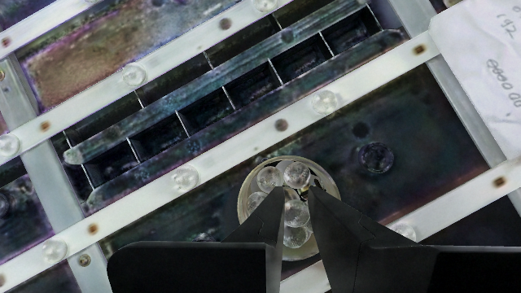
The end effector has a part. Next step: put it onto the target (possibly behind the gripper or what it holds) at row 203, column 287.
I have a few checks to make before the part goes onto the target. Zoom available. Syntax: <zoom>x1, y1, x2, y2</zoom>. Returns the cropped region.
<zoom>230, 140, 330, 240</zoom>
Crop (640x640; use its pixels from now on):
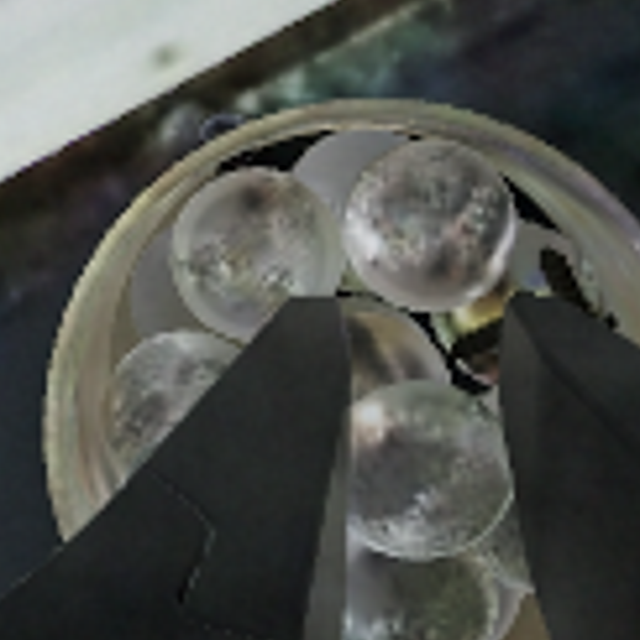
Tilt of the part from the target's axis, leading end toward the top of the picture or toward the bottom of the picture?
Up
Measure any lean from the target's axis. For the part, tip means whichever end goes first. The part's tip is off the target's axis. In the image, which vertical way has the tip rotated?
Up
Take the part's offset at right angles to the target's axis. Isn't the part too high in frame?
No
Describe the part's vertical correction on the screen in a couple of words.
Move it up
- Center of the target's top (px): (369, 408)
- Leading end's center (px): (417, 464)
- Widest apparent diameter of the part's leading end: 194 px
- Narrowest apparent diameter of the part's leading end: 168 px
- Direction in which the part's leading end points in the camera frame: [0.04, -0.26, 0.96]
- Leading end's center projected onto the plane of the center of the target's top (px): (406, 439)
